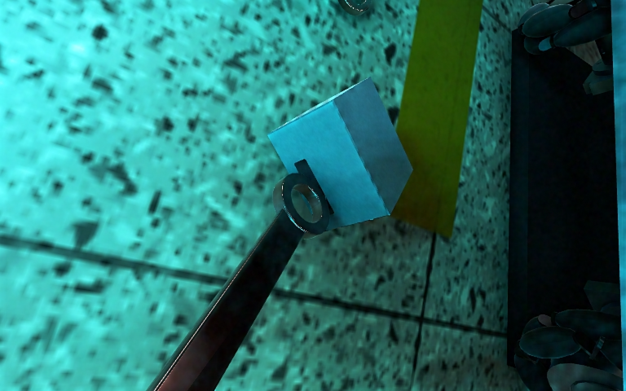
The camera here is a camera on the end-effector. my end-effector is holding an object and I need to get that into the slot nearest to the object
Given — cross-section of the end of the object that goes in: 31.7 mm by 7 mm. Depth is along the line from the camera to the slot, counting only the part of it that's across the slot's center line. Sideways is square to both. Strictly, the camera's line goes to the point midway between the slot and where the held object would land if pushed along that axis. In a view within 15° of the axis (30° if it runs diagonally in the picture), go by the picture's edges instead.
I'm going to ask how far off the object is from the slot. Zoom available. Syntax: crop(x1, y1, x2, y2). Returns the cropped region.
crop(110, 81, 420, 391)
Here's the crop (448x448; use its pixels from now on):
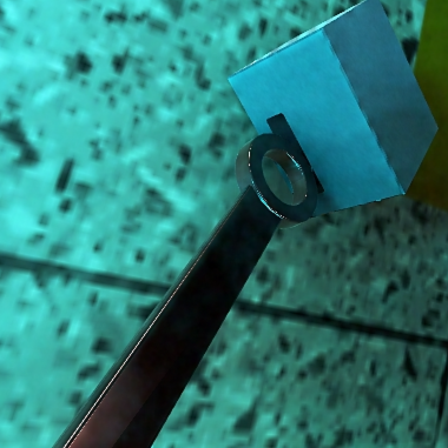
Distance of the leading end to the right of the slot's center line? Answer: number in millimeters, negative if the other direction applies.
-0.3
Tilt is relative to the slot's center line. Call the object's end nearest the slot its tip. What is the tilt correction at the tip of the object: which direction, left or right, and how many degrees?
Right, 7°
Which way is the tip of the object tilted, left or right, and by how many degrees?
Left, 7 degrees
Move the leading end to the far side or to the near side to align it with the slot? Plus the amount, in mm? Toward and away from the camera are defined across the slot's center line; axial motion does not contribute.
0.3 mm to the far side
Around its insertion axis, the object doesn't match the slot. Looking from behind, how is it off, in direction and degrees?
Counter-clockwise by 9°
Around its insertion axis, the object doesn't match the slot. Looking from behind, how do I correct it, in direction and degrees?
Clockwise by 9°
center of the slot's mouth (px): (295, 155)
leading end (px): (294, 156)
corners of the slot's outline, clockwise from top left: (265, 119), (282, 112), (325, 191), (308, 196)
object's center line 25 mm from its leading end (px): (268, 196)
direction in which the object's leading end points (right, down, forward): [0.33, -0.52, 0.79]
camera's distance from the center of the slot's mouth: 17.5 cm
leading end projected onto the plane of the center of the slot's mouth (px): (295, 154)
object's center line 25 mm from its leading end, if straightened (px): (260, 190)
